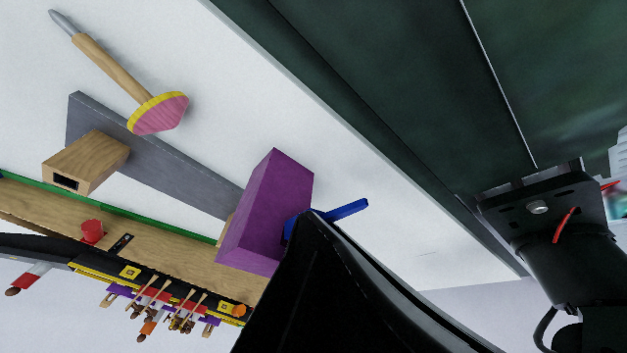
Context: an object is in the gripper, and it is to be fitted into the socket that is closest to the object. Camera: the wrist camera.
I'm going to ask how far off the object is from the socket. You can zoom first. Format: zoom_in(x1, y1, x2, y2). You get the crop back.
zoom_in(240, 170, 340, 270)
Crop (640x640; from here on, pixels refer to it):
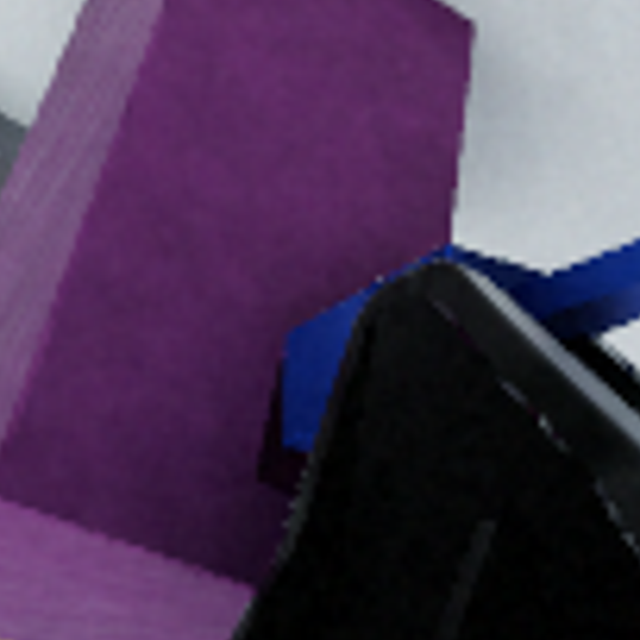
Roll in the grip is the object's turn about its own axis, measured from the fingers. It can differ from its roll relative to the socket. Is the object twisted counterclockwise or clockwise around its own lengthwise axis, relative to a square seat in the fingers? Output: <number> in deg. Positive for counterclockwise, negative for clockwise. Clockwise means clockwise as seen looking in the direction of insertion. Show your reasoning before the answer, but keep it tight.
Across its leading end, its midline runs from (338, 343) to (338, 456)
Square in the fingers, that would run from (347, 346) to (329, 453)
So it's rolled about 11° counterclockwise
Final answer: 11
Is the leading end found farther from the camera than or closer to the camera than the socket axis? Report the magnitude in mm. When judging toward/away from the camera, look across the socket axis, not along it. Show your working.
Leading end at (338, 398), socket at (331, 440)
Gap along the axis ≈ 3.9 mm
Pushed straight in, it lands at (317, 409)
Its miss has a component of 0.6 px closer to the camera
Scale that way ≈ 7.45 px/mm
Offset = 0.6 / 7.45 = 0.1 mm
Final answer: 0.1 mm closer
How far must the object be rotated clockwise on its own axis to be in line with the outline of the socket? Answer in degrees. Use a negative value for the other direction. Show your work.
Across its leading end, its midline runs from (338, 343) to (338, 456)
Matched to the socket, that would run from (347, 347) to (328, 453)
So it's rolled about 12° counterclockwise
Final answer: 12
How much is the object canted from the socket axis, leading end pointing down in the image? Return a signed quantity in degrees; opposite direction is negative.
-1
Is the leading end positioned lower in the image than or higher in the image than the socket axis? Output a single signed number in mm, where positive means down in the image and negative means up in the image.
-3.6
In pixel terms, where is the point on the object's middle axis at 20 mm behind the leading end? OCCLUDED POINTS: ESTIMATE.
(460, 341)
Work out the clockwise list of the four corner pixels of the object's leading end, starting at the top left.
(284, 331), (389, 355), (392, 464), (281, 447)
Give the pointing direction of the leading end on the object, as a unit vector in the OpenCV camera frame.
[-0.65, 0.46, 0.61]
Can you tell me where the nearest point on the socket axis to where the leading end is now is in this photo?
(352, 429)
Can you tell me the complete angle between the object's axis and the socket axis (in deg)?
1
